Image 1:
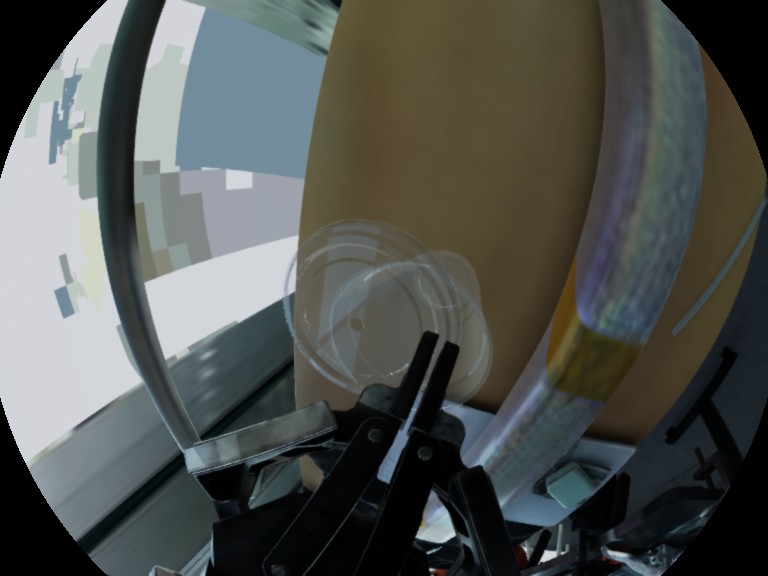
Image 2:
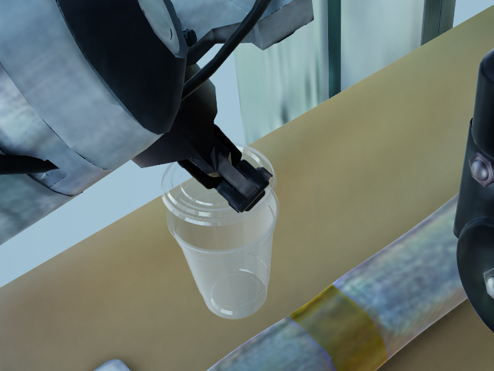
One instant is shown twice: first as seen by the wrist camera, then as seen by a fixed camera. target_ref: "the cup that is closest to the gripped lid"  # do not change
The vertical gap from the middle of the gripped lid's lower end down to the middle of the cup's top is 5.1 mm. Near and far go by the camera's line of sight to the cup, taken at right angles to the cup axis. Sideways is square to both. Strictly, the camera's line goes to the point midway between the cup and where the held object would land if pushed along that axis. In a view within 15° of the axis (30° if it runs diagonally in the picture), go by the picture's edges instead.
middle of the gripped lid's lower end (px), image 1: (363, 317)
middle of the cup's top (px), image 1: (402, 349)
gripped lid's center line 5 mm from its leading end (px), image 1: (359, 321)
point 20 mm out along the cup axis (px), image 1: (388, 371)
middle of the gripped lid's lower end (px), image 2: (218, 183)
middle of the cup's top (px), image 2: (222, 209)
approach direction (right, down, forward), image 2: [0.09, 0.72, 0.68]
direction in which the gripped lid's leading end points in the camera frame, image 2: [0.06, 0.72, 0.69]
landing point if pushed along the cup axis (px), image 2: (219, 188)
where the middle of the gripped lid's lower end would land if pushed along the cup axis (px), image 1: (368, 313)
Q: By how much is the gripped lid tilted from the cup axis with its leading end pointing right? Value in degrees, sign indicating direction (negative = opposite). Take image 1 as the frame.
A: -1.2
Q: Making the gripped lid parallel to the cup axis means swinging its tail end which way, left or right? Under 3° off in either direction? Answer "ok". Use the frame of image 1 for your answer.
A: ok
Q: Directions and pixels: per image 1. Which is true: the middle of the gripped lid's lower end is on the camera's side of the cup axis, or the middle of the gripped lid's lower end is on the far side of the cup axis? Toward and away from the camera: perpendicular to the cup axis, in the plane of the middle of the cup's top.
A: camera's side
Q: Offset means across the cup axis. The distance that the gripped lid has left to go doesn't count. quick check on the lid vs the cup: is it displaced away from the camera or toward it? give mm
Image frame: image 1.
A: toward the camera, 3.7 mm
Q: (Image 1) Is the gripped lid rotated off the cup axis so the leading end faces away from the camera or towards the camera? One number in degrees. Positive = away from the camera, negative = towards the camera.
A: +1.6
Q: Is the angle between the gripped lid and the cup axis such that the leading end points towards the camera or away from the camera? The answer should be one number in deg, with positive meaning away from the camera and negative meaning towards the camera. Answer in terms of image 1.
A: +1.6
